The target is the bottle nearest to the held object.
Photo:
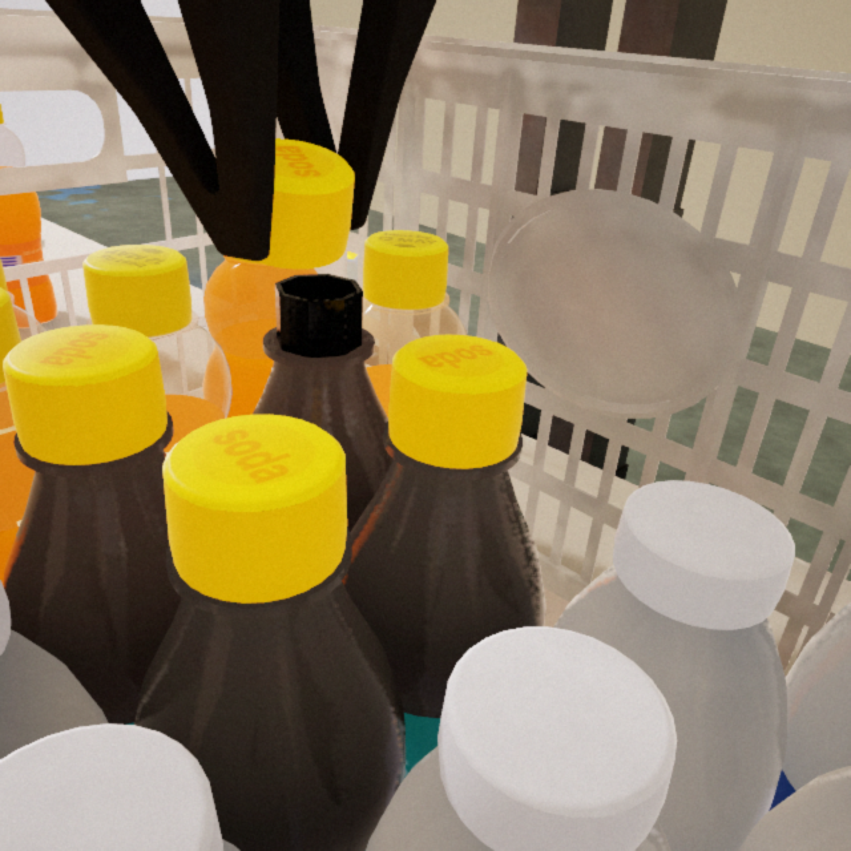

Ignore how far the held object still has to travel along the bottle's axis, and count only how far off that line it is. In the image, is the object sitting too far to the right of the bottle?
No
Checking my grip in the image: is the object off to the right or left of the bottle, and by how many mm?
Left, 7 mm
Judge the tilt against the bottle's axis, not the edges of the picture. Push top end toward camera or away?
away
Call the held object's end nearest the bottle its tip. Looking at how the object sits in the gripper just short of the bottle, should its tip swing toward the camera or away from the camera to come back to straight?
Its tip should swing 12° toward the camera.
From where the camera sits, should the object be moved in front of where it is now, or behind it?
behind
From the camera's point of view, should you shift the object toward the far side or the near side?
The far side
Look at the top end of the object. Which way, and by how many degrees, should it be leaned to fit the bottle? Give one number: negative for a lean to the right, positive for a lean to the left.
+5°
